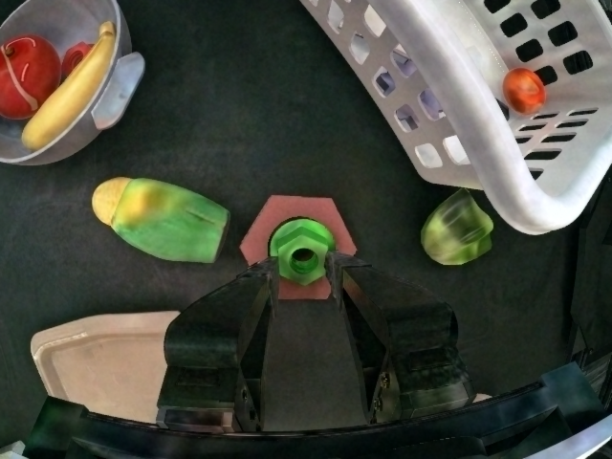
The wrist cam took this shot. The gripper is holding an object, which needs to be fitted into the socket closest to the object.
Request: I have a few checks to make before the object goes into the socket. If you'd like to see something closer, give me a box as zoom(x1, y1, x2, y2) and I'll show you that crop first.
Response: zoom(210, 180, 340, 310)
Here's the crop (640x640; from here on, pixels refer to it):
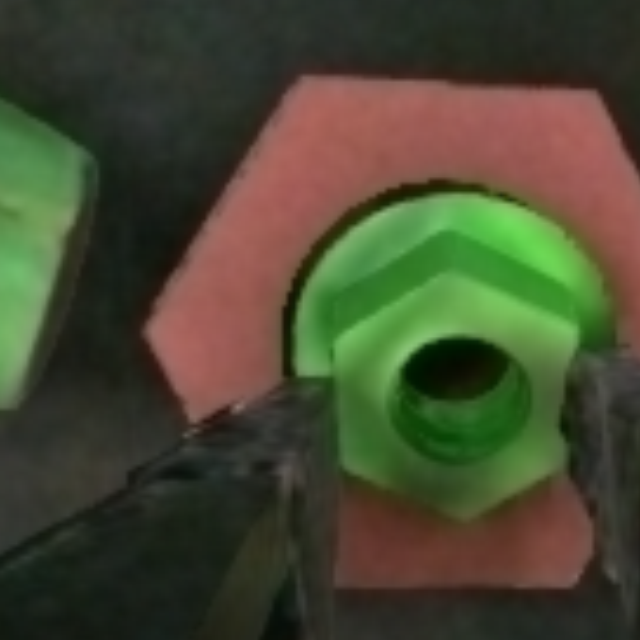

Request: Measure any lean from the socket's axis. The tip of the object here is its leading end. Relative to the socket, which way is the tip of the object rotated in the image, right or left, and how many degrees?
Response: Right, 7 degrees

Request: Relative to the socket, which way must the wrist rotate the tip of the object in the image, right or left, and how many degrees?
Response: Left, 7 degrees

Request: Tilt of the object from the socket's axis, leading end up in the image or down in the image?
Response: up

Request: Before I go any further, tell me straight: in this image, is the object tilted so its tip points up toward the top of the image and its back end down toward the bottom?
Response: Yes
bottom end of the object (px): (454, 346)
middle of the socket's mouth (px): (441, 340)
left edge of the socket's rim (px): (280, 343)
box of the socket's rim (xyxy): [280, 180, 597, 497]
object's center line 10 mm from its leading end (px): (457, 386)
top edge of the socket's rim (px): (441, 180)
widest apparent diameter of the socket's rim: 319 px
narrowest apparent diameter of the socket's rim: 312 px
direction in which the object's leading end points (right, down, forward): [-0.04, -0.33, 0.94]

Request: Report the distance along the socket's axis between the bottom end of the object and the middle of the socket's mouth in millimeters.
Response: Unclear when looking along the axis: probably 0 to 9 mm. A side view would settle it.
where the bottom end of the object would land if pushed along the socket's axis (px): (446, 339)
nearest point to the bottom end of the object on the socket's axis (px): (449, 347)
